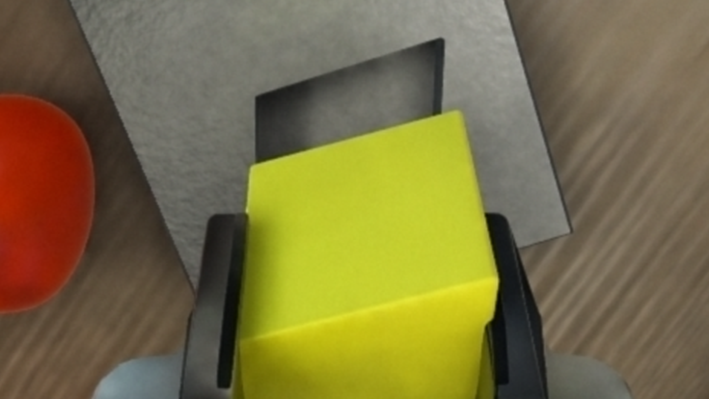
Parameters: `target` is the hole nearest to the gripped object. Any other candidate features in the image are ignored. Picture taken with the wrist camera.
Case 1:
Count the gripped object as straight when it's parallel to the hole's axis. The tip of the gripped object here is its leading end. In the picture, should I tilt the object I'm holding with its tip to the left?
Yes
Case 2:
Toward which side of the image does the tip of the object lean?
Right
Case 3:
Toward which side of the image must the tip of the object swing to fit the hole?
Left
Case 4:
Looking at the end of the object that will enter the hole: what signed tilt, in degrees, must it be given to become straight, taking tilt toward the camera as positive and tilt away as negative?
-11°
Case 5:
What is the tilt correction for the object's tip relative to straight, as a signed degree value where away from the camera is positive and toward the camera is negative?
+11°
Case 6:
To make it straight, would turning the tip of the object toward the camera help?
No
